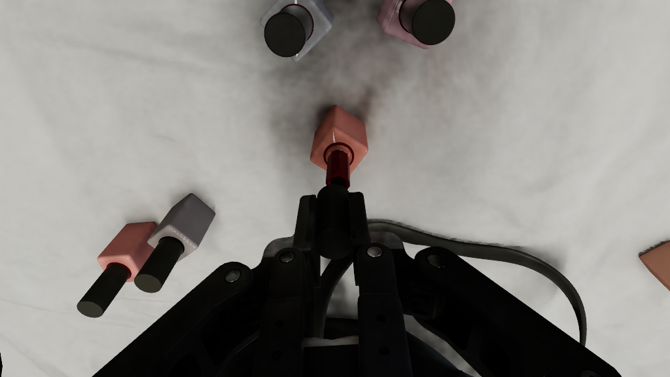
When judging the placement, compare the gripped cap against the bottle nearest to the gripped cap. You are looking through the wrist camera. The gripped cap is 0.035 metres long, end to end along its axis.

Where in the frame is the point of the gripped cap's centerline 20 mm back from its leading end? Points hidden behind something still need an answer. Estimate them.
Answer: [333, 223]
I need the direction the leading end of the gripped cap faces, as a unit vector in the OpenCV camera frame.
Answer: [0.00, -0.53, 0.85]
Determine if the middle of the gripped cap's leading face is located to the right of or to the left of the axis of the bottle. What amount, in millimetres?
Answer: left, 2 mm
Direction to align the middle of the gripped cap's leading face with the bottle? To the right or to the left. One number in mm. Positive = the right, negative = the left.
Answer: 2
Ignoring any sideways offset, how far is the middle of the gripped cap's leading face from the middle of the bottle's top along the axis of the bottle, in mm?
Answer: 10 mm
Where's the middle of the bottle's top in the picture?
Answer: [337, 184]
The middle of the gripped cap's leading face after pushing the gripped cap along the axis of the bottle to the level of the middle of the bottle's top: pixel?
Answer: [334, 187]
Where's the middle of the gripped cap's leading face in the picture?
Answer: [333, 198]
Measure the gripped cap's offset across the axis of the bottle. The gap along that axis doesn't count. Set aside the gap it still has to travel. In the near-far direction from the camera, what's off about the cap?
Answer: It's too far from the camera.
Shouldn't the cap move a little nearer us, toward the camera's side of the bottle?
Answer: Yes
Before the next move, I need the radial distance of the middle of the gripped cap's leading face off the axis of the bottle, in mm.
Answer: 3 mm
